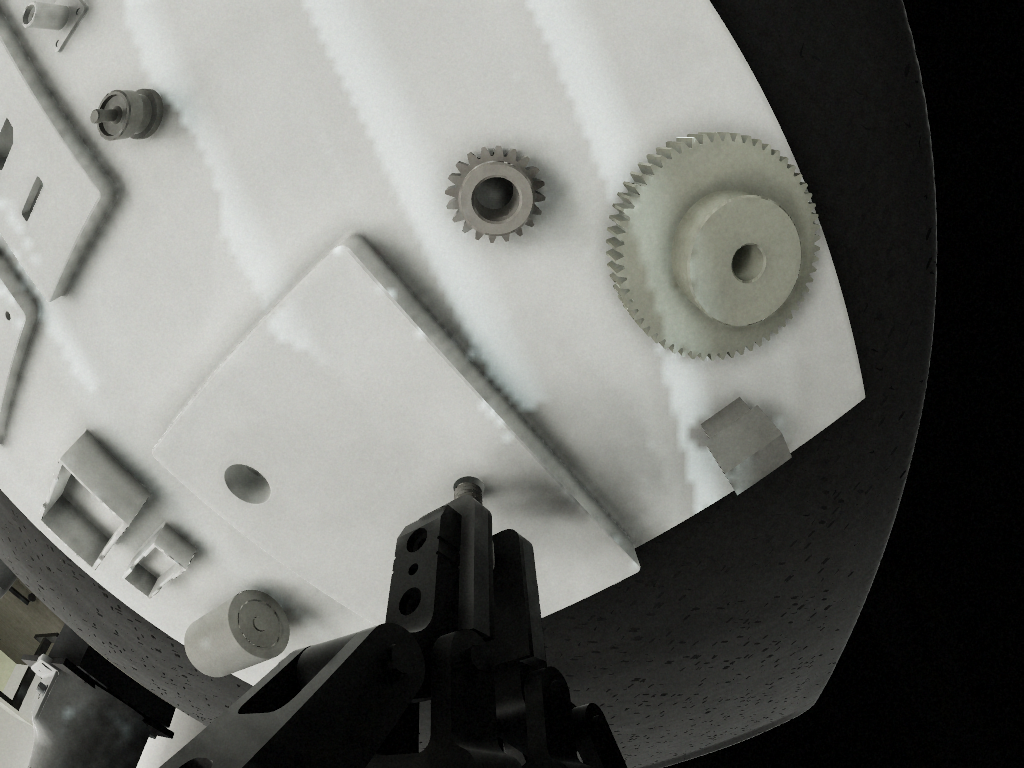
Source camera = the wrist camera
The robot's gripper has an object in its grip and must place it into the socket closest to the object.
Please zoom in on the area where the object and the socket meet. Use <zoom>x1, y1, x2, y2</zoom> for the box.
<zoom>410, 430, 510, 530</zoom>
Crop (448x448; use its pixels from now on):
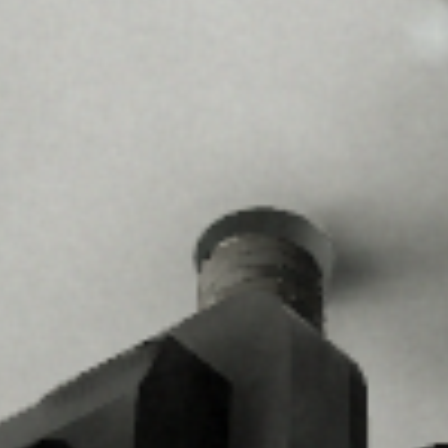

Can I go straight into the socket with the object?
Yes. It's lined up and straight, so slide it straight in.
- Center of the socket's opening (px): (264,261)
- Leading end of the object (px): (260,274)
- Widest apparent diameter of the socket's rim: 135 px
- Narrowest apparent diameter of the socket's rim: 100 px
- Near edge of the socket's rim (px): (264,209)
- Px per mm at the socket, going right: 15.0
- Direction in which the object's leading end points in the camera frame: [-0.08, -0.51, 0.86]
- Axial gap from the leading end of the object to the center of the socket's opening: 1 mm
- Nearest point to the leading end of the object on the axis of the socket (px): (263,274)
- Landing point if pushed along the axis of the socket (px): (260,261)
